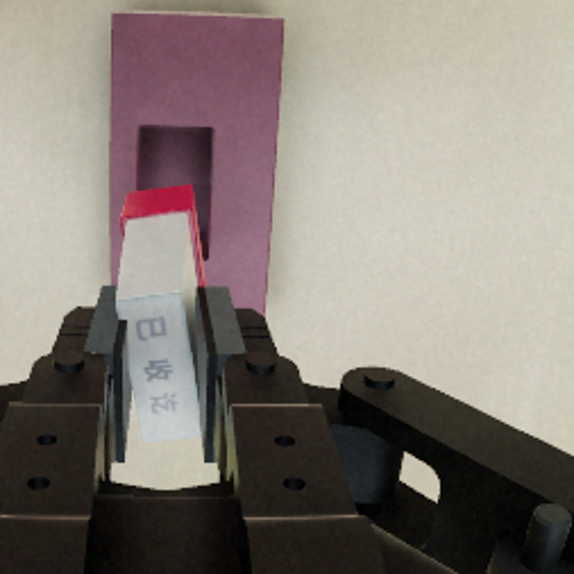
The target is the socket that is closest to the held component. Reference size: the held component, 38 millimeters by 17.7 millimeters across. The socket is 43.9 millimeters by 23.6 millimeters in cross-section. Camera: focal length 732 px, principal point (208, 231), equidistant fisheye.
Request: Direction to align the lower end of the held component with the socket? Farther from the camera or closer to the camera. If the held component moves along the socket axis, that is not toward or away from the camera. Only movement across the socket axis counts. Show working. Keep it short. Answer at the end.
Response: Leading end at (169, 254), socket at (174, 194)
Gap along the axis ≈ 33.3 mm
Pushed straight in, it lands at (171, 216)
Its miss has a component of 21.8 px farther from the camera
Scale that way ≈ 3.03 px/mm
Offset = 21.8 / 3.03 = 7.2 mm
Answer: Closer
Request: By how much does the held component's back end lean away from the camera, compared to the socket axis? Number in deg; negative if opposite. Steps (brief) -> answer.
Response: Leading end at (169, 254)
50 mm back along its center line: (163, 337)
If it were straight, that would be at (164, 339)
The difference has a component of 1.9 px closer to the camera
At about 4.19 px/mm, that's 1.9 / 4.19 = 0.5 mm
Its back end leans asin(0.5 / 50) = 1° that way, so its leading end points farther from the camera
Answer: -1
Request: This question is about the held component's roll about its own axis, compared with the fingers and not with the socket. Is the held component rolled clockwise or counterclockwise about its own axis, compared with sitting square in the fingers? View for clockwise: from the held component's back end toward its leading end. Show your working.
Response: Across its leading end, its midline runs from (137, 258) to (201, 250)
Square in the fingers, that would run from (137, 253) to (201, 255)
So it's rolled about 9° counterclockwise
Answer: Counterclockwise
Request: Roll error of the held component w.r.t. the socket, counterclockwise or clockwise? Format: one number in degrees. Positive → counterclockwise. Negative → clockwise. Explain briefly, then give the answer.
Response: Across its leading end, its midline runs from (137, 258) to (201, 250)
Matched to the socket, that would run from (137, 253) to (201, 255)
So it's rolled about 9° counterclockwise
Answer: 9
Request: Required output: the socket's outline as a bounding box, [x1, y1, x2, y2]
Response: [136, 125, 214, 260]
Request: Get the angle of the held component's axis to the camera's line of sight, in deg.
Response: 21 deg
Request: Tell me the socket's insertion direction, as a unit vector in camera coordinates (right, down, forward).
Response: [-0.03, -0.33, 0.94]
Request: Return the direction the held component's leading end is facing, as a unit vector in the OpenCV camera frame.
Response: [-0.03, -0.32, 0.95]
